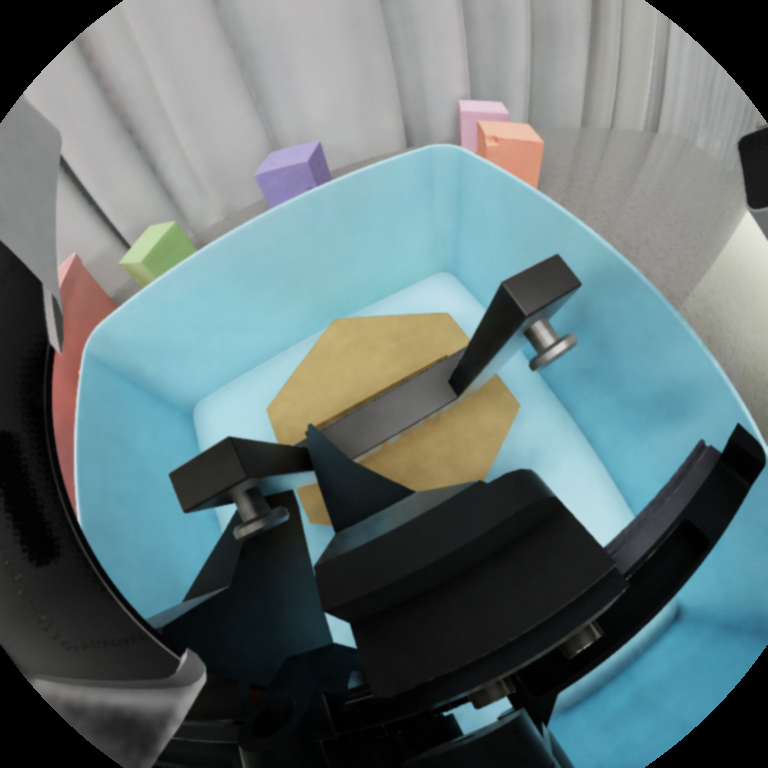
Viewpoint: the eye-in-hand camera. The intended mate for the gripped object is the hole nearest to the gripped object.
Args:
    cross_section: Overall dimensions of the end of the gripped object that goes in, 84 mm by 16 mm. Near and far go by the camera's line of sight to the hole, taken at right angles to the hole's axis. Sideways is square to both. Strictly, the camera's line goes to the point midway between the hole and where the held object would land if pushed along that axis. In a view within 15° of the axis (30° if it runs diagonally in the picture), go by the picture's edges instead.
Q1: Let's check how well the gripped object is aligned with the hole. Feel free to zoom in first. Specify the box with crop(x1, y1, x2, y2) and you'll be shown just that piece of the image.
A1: crop(230, 220, 650, 640)
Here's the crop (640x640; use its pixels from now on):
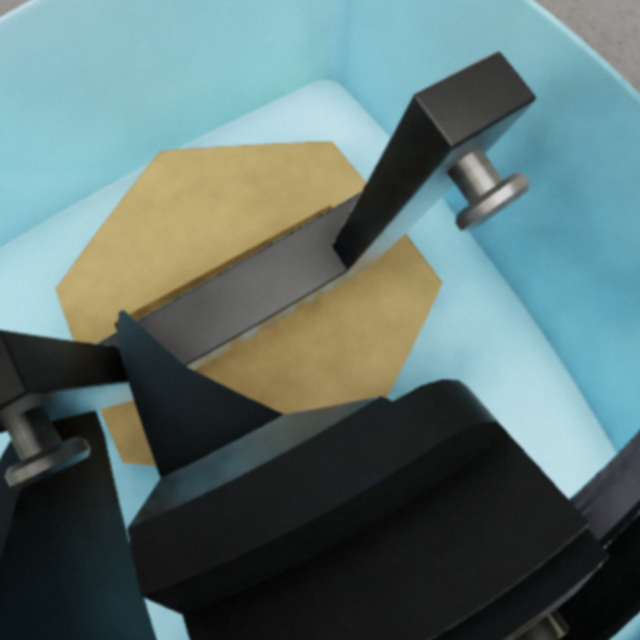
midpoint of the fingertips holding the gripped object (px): (105, 352)
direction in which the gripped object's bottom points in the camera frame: [0.06, 0.23, 0.97]
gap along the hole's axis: 10.7 mm
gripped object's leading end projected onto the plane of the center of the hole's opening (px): (250, 321)
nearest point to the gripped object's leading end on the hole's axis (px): (232, 275)
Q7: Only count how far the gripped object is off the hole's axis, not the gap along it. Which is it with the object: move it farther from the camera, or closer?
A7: Move it farther from the camera, 13.1 mm.
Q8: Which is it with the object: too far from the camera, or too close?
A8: Too close to the camera, 13.1 mm.
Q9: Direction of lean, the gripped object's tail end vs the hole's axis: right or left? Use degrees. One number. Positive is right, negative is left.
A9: 0
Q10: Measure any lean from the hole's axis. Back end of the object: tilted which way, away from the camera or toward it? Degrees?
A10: Toward the camera, 14°
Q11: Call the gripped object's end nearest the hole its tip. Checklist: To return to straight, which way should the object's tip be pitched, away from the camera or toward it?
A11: The tip should be pitched 14° toward the camera.
